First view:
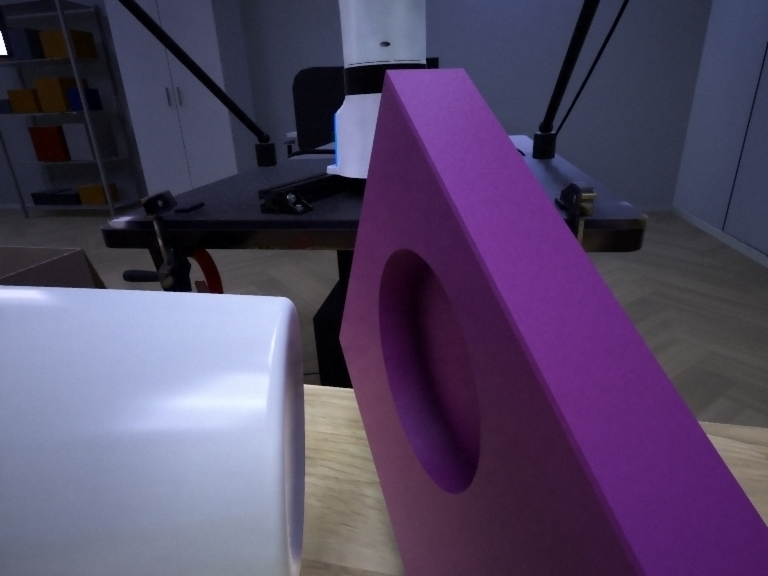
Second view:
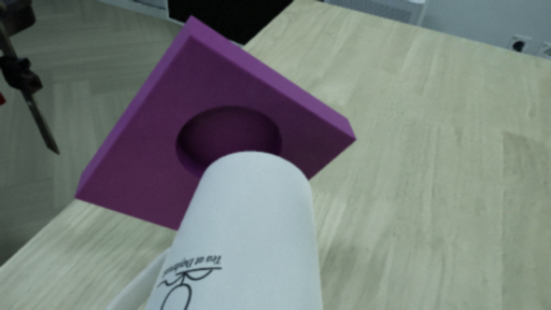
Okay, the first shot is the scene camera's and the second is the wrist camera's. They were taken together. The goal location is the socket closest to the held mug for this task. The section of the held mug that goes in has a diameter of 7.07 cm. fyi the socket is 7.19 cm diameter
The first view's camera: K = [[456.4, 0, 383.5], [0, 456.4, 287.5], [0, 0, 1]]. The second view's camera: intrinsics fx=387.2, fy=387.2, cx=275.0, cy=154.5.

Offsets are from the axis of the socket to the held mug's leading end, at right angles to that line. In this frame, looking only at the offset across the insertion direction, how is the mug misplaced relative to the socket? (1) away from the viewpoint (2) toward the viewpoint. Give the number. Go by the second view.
1

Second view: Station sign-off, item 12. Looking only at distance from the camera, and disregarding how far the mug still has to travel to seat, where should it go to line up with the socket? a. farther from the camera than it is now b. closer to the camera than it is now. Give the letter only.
b

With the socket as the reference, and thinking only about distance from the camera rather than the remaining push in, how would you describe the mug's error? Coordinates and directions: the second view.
Further from the camera than the target

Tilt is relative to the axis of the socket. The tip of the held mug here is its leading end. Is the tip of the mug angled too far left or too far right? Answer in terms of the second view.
Too far right

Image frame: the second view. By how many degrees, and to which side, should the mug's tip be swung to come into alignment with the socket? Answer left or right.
13 degrees, left

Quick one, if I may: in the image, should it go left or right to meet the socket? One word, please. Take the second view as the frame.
left

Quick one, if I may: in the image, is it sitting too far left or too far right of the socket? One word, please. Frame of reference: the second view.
right

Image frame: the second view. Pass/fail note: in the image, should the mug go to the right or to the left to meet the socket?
To the left

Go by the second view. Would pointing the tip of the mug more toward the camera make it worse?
No

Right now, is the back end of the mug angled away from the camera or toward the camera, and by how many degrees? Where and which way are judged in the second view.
Toward the camera, 4 degrees
